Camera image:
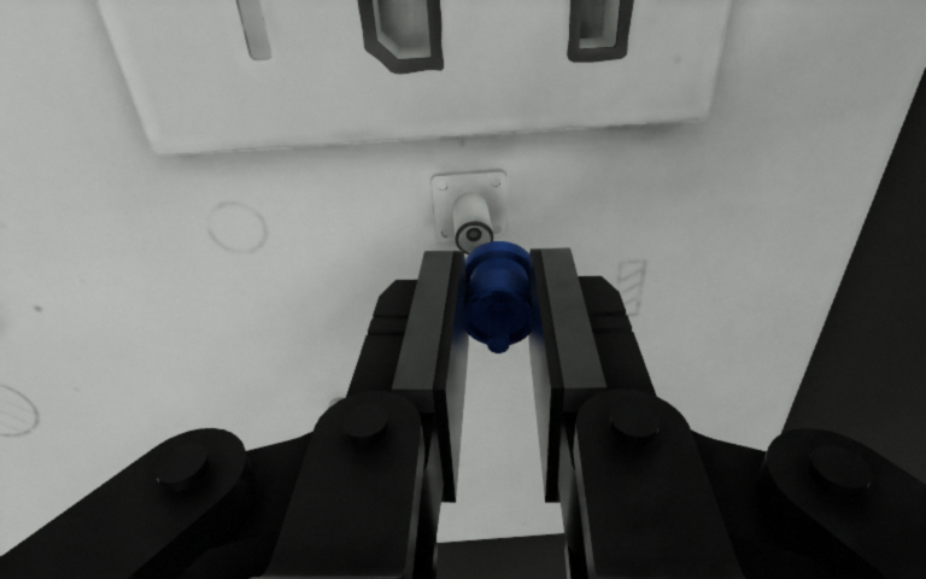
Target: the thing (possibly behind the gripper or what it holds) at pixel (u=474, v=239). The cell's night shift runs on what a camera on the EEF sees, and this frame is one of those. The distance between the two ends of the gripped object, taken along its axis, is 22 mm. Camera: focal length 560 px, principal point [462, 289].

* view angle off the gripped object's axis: 34°
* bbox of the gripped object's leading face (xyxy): [462, 239, 535, 300]
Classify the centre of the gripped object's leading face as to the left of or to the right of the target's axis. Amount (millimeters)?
right, 3.9 mm
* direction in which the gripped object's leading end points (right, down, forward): [0.05, -0.59, 0.81]
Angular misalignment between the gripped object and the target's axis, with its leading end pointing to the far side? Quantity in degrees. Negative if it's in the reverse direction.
-1
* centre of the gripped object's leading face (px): [499, 271]
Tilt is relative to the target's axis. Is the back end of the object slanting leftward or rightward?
It slants leftward.
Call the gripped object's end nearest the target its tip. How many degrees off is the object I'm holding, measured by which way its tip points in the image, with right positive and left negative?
6°
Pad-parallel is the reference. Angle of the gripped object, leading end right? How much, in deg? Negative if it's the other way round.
0
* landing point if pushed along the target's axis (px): [492, 239]
